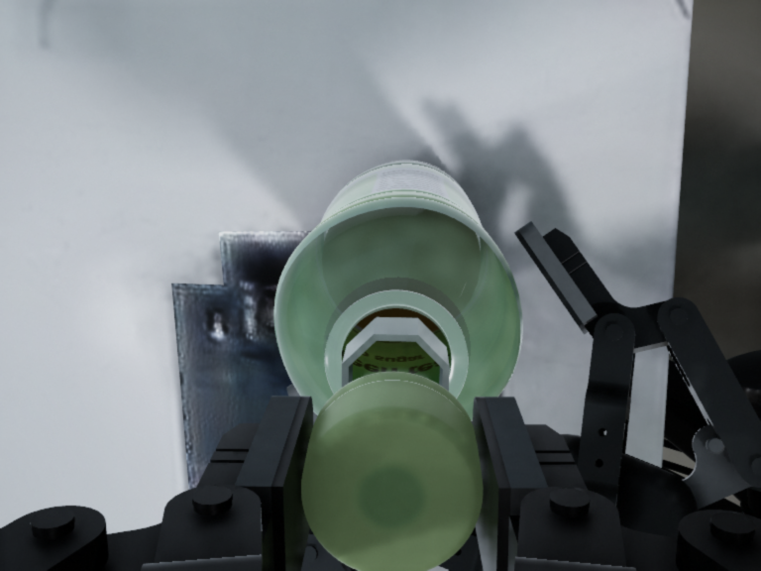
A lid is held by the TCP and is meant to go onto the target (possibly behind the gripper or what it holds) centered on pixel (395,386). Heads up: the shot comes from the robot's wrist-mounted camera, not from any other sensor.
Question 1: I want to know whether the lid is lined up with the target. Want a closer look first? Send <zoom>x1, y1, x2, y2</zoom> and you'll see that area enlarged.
<zoom>270, 250, 570, 550</zoom>
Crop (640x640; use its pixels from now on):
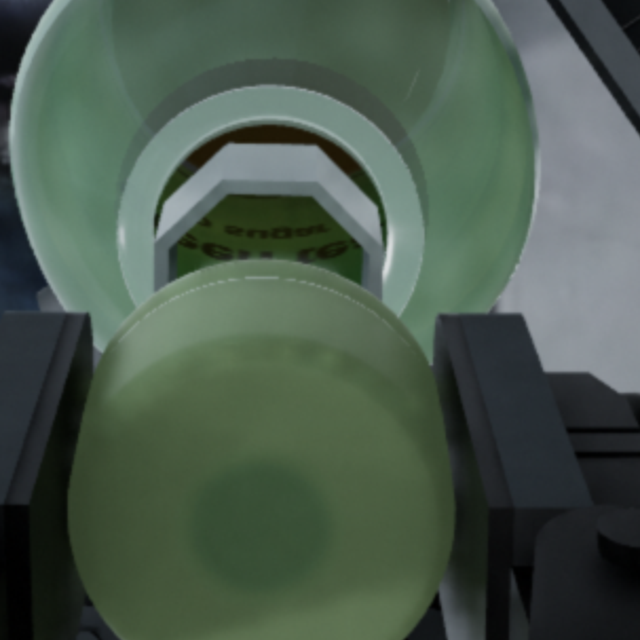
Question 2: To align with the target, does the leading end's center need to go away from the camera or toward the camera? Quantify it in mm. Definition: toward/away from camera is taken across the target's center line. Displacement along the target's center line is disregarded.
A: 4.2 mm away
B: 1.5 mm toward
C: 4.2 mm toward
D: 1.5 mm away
B
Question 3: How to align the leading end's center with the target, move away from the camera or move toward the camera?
Toward
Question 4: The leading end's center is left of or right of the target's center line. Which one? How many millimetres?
Right, 0.2 mm
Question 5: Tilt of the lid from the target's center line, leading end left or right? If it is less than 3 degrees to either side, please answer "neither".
neither
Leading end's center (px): (263, 429)
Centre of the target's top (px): (267, 291)
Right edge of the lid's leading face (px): (442, 438)
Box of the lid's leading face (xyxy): [86, 259, 441, 592]
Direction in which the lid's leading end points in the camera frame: [0.03, -0.22, 0.98]
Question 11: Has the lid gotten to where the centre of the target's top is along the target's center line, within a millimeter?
No
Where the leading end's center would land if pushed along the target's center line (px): (269, 306)
